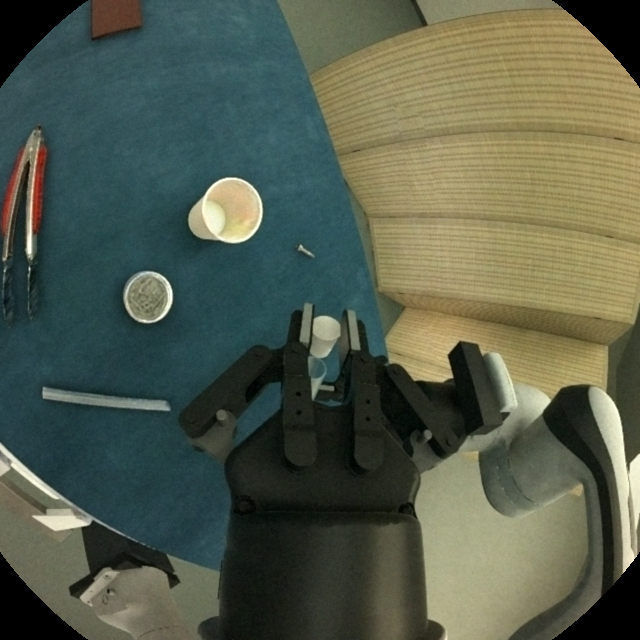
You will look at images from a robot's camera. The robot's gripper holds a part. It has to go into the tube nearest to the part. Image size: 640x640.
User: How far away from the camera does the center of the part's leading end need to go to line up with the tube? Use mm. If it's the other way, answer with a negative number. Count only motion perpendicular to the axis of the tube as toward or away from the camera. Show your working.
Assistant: Leading end at (319, 349), tube at (313, 367)
Gap along the axis ≈ 15.1 mm
Pushed straight in, it lands at (315, 360)
Its miss has a component of 6.9 px away from the camera
Scale that way ≈ 1.07 px/mm
Offset = 6.9 / 1.07 = 6.4 mm
=> -6.4
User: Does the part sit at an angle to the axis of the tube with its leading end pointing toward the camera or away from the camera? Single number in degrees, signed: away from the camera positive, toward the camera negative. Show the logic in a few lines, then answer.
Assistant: Leading end at (319, 349)
20 mm back along its center line: (324, 333)
If it were straight, that would be at (325, 332)
The difference has a component of 0.6 px toward the camera
At about 1.11 px/mm, that's 0.6 / 1.11 = 0.5 mm
Its back end leans asin(0.5 / 20) = 1° that way, so its leading end points away from the camera
=> 1
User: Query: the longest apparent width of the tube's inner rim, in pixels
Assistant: 24 px
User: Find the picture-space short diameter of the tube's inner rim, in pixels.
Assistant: 20 px
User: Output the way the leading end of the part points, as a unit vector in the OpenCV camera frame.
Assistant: [-0.18, 0.65, 0.74]
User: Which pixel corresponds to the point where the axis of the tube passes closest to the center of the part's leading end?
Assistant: (317, 356)
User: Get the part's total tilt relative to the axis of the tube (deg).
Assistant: 2 degrees
